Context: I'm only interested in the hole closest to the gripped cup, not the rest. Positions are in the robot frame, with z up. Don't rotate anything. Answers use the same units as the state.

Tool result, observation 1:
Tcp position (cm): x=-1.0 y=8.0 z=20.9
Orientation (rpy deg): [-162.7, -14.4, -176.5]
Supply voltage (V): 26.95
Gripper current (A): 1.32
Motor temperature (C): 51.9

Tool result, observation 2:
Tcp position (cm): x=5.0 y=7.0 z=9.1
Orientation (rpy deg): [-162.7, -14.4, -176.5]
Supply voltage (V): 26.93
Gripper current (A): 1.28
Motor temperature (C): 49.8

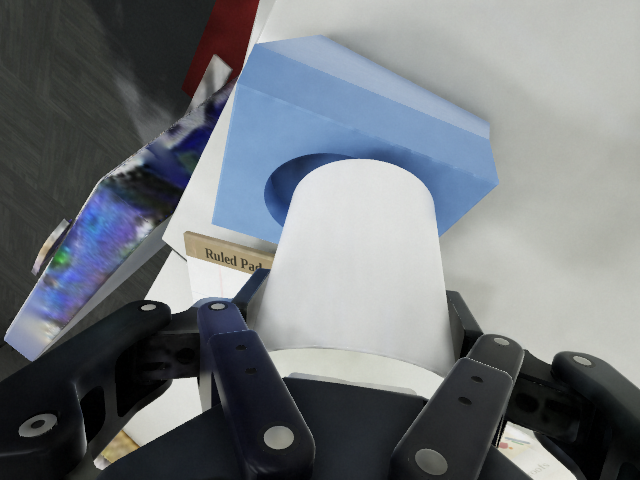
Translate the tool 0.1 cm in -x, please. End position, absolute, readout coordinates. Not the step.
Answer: x=4.9 y=7.0 z=9.1
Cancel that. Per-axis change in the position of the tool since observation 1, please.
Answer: x=6.0 y=-1.0 z=-11.8
